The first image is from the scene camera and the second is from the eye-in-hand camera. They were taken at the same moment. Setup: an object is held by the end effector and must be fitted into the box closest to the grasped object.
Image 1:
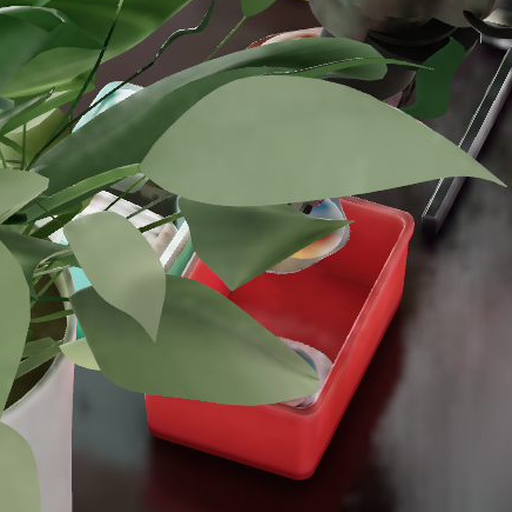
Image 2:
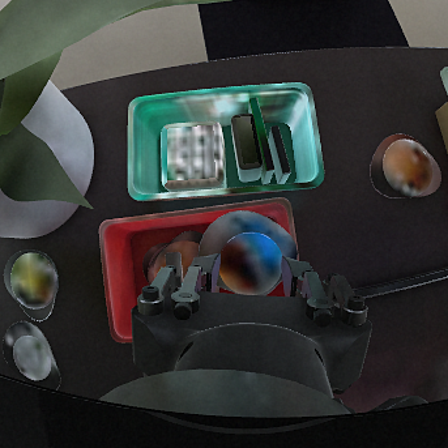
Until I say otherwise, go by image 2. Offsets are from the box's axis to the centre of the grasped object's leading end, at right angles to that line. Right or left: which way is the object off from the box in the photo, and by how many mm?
Right, 35.7 mm

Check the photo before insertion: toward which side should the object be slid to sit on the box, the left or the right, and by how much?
The left, 35.7 mm

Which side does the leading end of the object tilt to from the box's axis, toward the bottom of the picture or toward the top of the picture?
Up

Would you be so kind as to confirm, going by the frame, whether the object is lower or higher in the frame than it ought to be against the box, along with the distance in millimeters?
Higher, 14.5 mm

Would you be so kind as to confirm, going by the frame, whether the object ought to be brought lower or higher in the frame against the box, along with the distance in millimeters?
Lower, 14.5 mm
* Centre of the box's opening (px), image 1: (277, 286)
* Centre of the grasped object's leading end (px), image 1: (286, 221)
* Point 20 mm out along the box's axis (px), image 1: (277, 259)
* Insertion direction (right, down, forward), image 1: [0.01, 0.70, 0.72]
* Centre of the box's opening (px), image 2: (198, 274)
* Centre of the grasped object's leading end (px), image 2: (248, 254)
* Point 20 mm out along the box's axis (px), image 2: (194, 276)
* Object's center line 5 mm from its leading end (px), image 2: (247, 255)
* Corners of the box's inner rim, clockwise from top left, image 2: (102, 224), (286, 200), (302, 321), (114, 338)
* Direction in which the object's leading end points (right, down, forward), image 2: [0.09, 0.05, 0.99]
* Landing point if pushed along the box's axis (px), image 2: (247, 254)
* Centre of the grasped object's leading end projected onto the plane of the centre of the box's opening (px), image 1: (286, 231)

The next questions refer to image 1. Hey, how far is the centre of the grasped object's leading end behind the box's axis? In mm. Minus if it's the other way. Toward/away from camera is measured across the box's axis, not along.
38.3

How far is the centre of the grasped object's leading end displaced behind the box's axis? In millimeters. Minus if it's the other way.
38.3

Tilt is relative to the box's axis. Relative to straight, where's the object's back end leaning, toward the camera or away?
It's leaning toward the camera.
